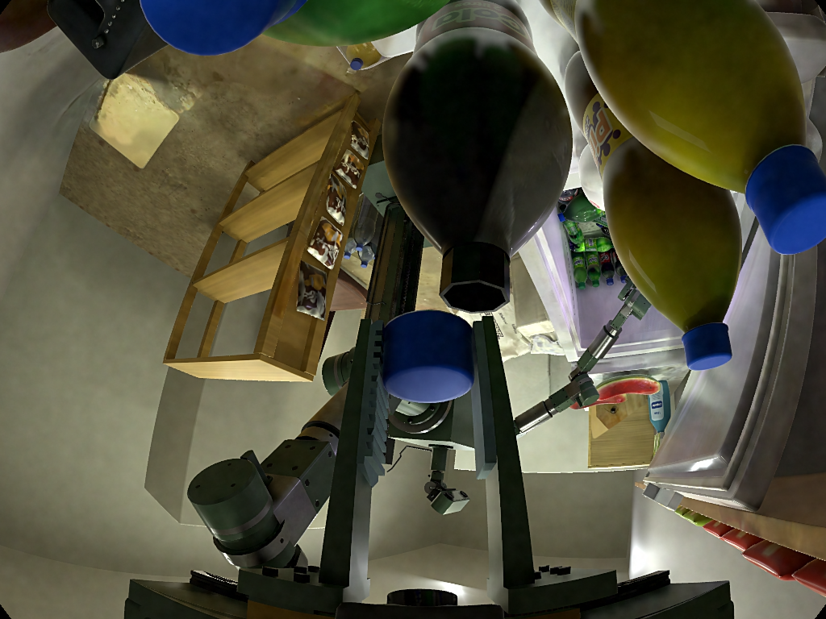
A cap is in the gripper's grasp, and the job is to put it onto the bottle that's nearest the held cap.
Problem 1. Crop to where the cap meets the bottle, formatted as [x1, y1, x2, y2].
[280, 210, 540, 470]
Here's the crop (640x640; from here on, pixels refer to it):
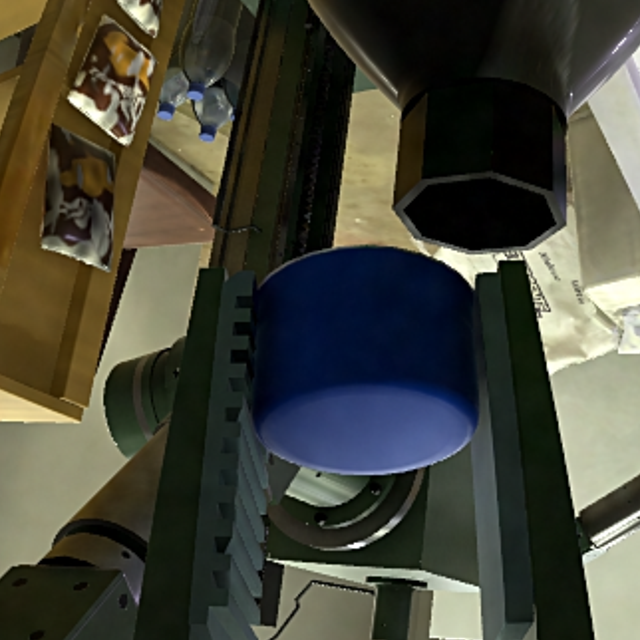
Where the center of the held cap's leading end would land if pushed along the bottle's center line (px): (374,216)
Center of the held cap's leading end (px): (364,315)
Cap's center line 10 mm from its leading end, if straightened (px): (356,383)
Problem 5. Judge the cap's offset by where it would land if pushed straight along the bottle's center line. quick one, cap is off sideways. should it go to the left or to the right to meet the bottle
to the right
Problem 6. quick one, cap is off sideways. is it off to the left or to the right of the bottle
to the left
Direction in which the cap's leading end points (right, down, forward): [0.01, -0.79, 0.62]
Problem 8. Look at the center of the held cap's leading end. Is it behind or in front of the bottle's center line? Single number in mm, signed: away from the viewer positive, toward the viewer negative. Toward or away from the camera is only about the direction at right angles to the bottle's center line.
2
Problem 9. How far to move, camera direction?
2 mm toward the camera.
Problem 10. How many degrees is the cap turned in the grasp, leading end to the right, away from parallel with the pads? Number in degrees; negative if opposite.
0
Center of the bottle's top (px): (480,217)
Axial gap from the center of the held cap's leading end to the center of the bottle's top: 15 mm
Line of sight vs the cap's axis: 57 degrees
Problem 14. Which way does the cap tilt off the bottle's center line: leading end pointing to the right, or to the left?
Left
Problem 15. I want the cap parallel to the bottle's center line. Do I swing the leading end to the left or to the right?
Right
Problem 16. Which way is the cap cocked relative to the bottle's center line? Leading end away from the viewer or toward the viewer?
Away
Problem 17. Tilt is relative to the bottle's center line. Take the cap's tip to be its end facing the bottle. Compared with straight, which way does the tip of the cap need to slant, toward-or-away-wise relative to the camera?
Toward the camera
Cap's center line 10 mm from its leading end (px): (364,377)
